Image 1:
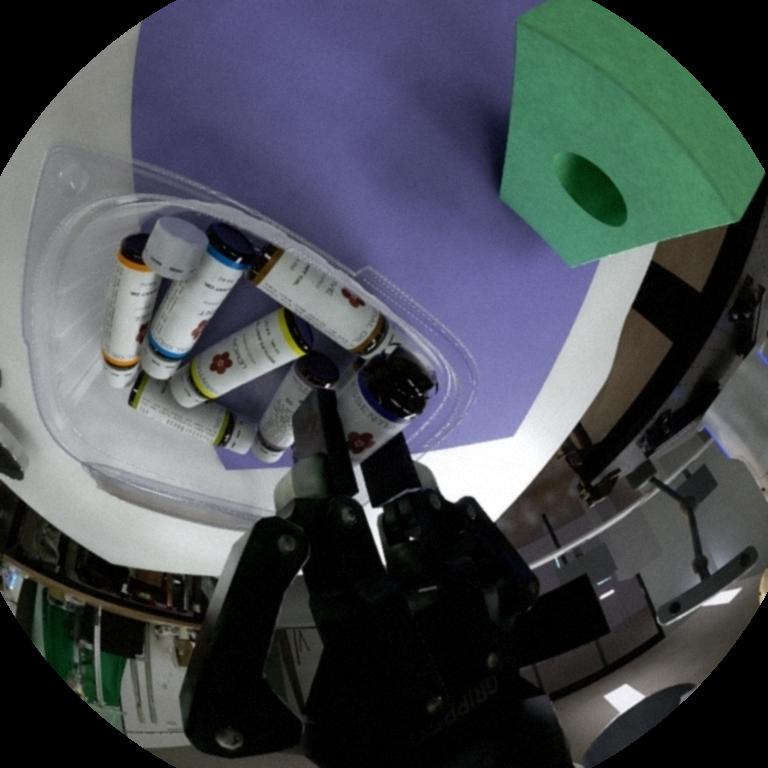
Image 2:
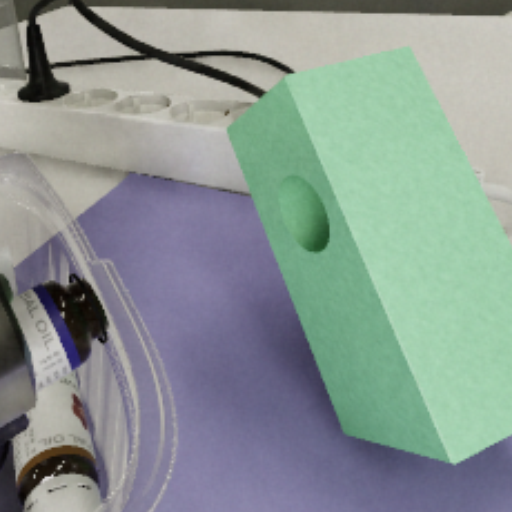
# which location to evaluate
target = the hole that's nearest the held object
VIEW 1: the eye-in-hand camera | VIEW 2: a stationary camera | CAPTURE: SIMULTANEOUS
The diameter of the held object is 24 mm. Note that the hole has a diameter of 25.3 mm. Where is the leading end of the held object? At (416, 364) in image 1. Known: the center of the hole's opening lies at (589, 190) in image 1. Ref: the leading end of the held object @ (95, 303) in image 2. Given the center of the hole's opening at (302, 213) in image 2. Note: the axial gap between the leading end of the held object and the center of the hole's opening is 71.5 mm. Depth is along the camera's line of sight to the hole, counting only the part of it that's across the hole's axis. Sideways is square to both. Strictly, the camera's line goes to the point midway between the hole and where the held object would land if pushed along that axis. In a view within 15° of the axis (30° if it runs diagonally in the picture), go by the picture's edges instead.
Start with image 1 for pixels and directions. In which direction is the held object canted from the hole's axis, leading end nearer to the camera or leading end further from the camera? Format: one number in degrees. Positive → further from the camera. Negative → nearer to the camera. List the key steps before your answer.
If it were straight, the held object would be seen about 107° from end-on
It's seen about 118° from end-on
Its tail end leans 118 - 107 = 11° further from the camera, so its leading end points nearer to the camera
Final answer: -11
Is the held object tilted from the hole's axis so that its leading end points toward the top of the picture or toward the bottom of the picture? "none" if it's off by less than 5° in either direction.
none
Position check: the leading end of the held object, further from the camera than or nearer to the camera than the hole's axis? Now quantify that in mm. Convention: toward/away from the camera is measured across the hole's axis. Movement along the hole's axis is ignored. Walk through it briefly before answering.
Image 1: leading end at (416, 364), hole at (589, 190)
Image 2: leading end at (95, 303), hole at (302, 213)
Let g be the gap along the axis, d the offset away from image 1's camera, and s the offset downward in image 1
s ≈ 0.4 mm
In image 1 it looks 65.1 mm out along the axis: 0.87 g + 0.49 d = 65.1
In image 2 it looks 5.8 mm across the axis (down is positive): 1.0 d - 0.04 s = 5.8
Solving: g = 71.6 mm, d = 5.8 mm
Final answer: Further, 5.8 mm
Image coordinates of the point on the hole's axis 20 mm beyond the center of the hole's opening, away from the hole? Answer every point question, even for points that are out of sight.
(544, 235)
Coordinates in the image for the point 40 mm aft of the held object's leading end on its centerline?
(348, 431)
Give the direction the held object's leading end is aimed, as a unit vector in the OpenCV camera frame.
[0.57, -0.59, -0.57]
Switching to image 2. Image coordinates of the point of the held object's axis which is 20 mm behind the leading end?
(29, 341)
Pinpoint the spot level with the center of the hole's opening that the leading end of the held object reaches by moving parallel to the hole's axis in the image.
(310, 231)
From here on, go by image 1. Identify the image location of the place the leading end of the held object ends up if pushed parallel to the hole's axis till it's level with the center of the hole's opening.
(584, 197)
